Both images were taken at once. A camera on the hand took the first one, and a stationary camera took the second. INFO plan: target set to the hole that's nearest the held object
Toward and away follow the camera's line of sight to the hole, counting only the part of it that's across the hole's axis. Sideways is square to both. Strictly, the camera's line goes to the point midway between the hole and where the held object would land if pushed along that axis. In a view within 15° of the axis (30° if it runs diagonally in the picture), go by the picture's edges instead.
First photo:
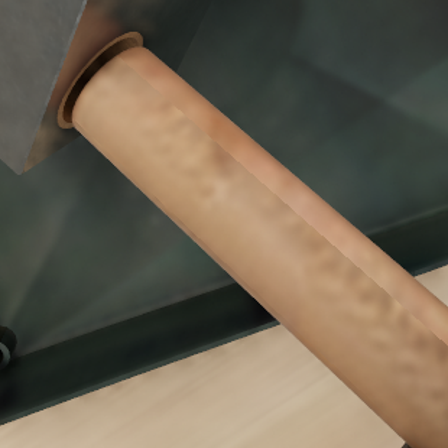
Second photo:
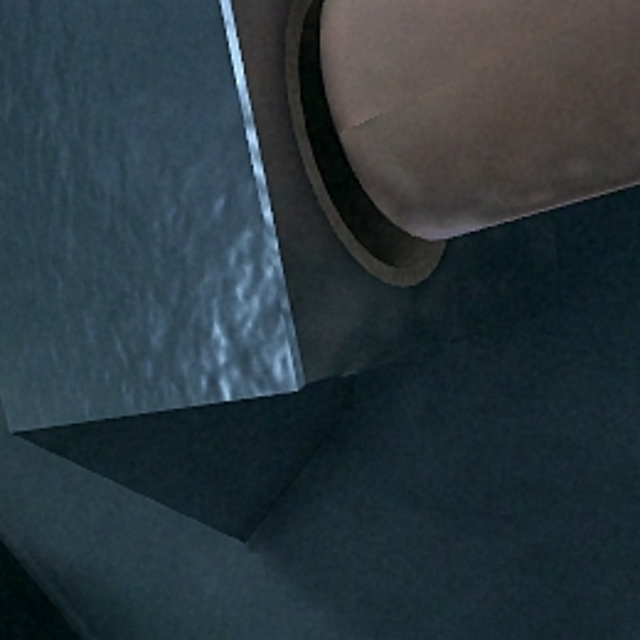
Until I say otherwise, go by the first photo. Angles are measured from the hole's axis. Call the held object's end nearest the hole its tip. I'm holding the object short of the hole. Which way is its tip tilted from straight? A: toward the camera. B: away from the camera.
B
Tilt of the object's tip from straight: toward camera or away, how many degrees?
Away, 3°
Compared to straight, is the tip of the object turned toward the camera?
No
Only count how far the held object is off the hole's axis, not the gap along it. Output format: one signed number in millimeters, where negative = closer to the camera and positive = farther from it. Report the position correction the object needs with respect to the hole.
2.0
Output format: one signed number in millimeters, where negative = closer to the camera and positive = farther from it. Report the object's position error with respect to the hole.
-2.0
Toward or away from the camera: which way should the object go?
Away from the camera
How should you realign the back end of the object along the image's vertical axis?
Tilt it up
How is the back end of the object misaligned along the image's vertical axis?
Tilted down
